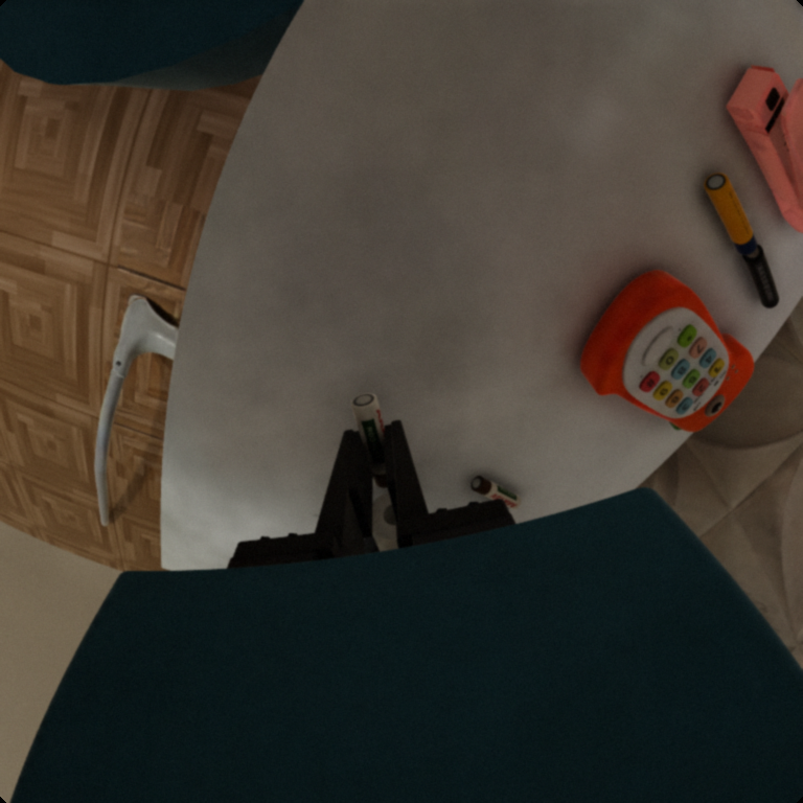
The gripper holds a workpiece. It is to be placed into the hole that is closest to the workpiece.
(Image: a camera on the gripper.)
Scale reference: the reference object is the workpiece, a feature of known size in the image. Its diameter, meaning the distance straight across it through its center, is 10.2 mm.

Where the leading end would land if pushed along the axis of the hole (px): (396, 513)
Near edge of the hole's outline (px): (399, 524)
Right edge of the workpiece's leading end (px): (396, 479)
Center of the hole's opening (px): (396, 514)
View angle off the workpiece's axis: 46°
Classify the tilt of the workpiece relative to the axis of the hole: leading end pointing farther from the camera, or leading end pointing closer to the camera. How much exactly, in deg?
Closer, 7°
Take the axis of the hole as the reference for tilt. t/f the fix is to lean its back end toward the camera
true
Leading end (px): (386, 482)
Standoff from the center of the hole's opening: 26 mm
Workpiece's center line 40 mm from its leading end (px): (366, 409)
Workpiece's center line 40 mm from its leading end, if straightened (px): (367, 417)
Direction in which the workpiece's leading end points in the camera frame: [0.17, 0.82, 0.54]
